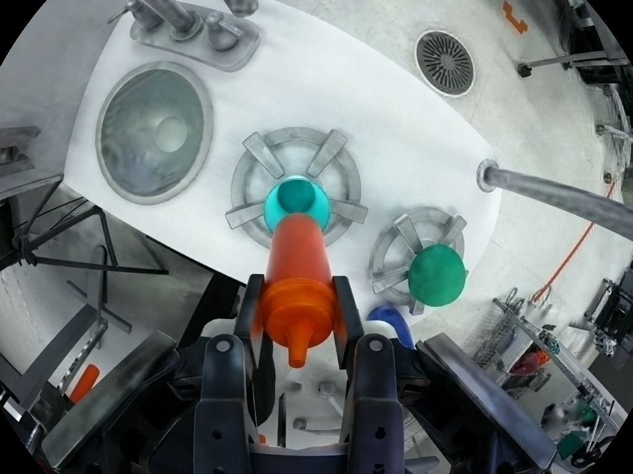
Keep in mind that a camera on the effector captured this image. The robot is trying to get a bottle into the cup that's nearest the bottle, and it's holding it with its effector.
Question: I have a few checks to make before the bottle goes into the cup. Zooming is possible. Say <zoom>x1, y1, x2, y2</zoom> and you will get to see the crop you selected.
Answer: <zoom>150, 140, 400, 390</zoom>
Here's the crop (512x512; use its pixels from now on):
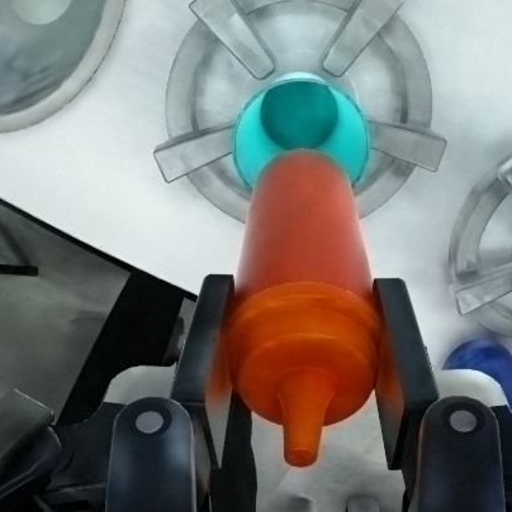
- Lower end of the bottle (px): [302, 195]
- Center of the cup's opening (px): [301, 147]
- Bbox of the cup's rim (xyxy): [235, 82, 366, 208]
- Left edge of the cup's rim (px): [234, 151]
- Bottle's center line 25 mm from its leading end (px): [304, 223]
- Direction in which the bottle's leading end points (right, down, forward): [-0.10, -0.35, 0.93]
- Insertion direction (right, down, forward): [-0.09, -0.35, 0.93]
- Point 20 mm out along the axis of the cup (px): [302, 163]

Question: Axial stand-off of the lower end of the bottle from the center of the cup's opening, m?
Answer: Unclear from nearly end-on: probably 0.0000 to 0.0070 m. A look from the side would settle it.
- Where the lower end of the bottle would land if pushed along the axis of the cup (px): [302, 193]

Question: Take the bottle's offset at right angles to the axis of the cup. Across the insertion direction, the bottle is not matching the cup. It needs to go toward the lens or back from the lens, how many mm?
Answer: Toward the lens, 16.9 mm.

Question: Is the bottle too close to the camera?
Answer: No.

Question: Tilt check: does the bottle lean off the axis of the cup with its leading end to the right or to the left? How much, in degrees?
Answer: 1° left
